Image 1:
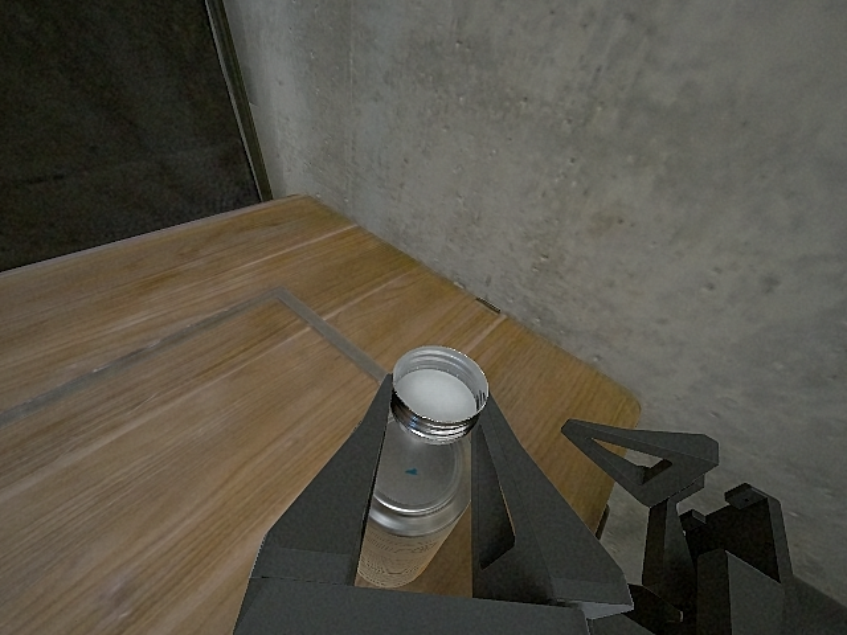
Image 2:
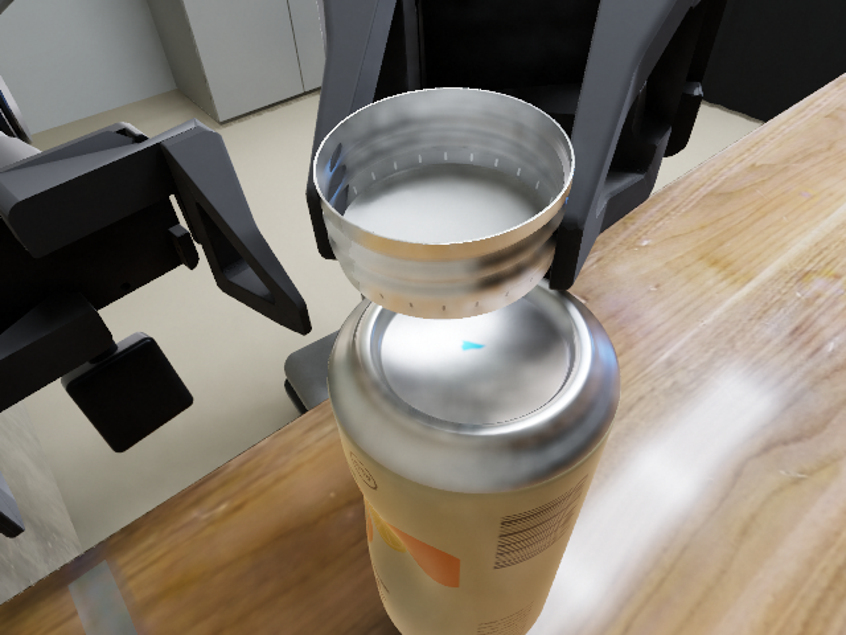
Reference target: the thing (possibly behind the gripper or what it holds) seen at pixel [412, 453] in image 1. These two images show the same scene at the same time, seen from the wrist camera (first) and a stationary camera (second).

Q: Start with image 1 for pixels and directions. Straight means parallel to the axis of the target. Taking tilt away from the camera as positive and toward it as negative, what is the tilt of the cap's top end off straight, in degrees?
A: +5°

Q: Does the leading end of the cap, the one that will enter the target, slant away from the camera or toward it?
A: toward

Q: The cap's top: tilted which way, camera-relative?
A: Away from the camera.

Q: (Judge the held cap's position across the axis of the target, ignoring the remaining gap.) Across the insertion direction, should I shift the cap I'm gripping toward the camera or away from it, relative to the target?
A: I should shift it toward the camera.

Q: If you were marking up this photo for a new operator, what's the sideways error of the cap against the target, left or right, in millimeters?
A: Right, 3.1 mm
